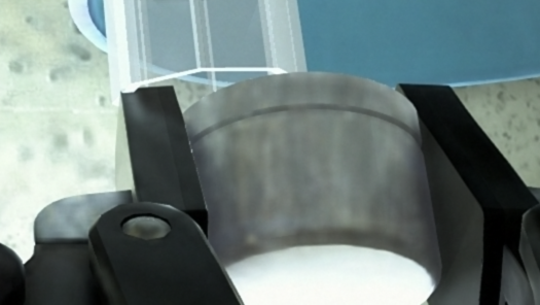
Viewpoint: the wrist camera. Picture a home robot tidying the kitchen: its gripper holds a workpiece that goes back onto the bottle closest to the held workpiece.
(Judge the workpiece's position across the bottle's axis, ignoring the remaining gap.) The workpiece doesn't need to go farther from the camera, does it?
Yes, it does.
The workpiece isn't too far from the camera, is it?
No, it isn't.
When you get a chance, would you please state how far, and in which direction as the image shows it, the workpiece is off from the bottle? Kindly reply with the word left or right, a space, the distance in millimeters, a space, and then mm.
right 10.4 mm
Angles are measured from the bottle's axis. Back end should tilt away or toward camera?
away
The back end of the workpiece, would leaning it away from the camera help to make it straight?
Yes
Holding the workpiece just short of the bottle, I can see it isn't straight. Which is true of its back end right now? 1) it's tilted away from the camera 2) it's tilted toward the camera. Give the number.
2
